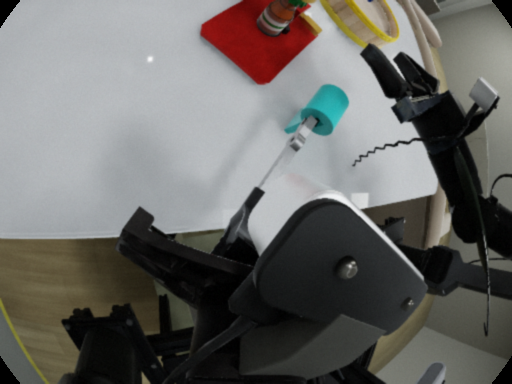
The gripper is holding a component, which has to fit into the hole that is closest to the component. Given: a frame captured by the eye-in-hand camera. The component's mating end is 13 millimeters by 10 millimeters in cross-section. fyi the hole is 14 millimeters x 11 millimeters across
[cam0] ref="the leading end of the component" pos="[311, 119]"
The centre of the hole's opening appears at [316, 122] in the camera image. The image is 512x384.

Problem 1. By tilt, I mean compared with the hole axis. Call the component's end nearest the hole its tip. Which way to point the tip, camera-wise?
Away from the camera.

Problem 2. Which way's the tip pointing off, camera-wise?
Toward the camera.

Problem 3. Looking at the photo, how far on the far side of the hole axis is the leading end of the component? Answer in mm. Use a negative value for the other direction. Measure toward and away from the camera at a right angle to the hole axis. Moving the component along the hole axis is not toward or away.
-2

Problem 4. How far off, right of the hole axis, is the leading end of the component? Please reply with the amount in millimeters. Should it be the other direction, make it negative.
-6

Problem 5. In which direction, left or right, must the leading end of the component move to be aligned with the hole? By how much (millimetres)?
6 mm right

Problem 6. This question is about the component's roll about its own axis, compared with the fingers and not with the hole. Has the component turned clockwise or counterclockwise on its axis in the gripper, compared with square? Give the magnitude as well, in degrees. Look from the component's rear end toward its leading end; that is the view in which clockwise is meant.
Unclear from this view: probably between 19° clockwise and 15° counterclockwise. A closer look or another angle would help.

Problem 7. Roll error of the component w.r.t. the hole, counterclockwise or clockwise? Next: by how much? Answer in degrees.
Unclear from this view: probably between 16° clockwise and 18° counterclockwise. I'd look again from closer, or from another side.

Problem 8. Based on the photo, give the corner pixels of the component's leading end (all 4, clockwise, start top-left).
[304, 117], [311, 114], [317, 121], [311, 123]

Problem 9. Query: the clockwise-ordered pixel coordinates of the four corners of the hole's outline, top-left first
[309, 120], [317, 117], [323, 124], [315, 127]

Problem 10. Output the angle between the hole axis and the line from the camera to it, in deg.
53

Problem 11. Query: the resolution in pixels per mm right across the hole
0.9

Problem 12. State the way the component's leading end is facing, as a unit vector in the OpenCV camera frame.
[0.57, -0.82, 0.10]

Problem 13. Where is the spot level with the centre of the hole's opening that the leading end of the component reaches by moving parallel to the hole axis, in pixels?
[312, 118]

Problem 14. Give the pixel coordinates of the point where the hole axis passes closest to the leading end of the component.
[315, 123]

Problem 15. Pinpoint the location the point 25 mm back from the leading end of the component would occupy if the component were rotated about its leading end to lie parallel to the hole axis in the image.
[299, 135]
